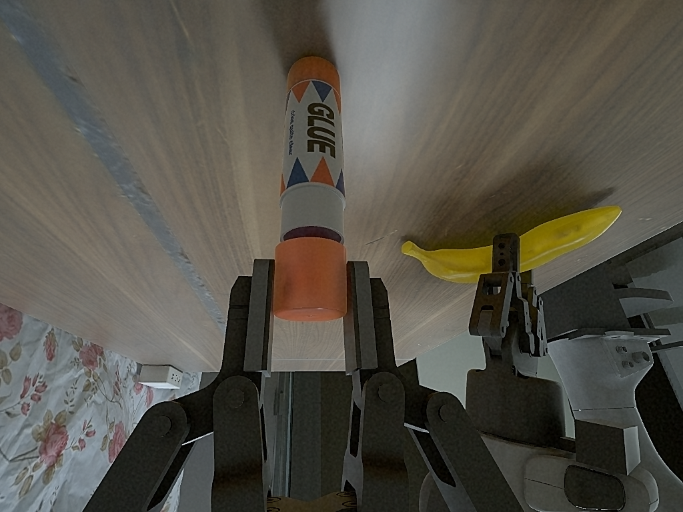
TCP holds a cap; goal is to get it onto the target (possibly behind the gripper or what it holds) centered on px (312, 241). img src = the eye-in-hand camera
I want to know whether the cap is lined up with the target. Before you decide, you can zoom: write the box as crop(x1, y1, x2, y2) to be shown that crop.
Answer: crop(230, 210, 390, 370)
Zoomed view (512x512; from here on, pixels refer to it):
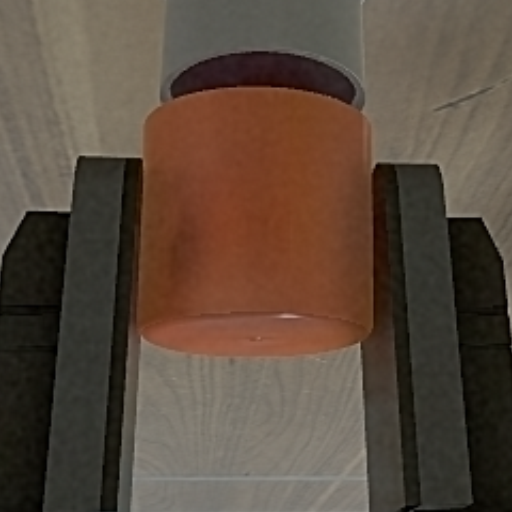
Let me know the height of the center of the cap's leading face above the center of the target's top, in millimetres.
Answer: 3.8 mm
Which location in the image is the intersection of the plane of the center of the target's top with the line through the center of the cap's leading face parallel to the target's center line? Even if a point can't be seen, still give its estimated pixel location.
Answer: (259, 103)
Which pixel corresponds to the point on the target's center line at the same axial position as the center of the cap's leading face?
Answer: (263, 130)
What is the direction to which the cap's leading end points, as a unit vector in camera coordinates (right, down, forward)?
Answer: [-0.02, -0.94, 0.35]
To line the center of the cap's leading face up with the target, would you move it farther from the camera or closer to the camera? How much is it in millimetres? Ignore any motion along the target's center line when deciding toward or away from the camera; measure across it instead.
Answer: Closer, 0.4 mm
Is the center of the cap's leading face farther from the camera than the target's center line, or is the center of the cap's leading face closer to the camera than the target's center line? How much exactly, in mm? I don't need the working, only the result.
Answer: Farther, 0.4 mm
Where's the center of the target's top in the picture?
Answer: (263, 102)
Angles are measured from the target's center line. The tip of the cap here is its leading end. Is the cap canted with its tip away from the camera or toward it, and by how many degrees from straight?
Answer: Tip toward the camera, 6°
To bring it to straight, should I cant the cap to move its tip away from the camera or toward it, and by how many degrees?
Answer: Tip away from the camera, 6°
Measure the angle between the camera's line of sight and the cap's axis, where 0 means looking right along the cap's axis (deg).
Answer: 69°
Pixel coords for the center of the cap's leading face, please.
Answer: (258, 131)
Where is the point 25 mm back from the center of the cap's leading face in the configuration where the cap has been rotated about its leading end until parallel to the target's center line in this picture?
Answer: (256, 334)
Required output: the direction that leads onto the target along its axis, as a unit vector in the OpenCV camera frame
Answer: [-0.03, -0.89, 0.45]
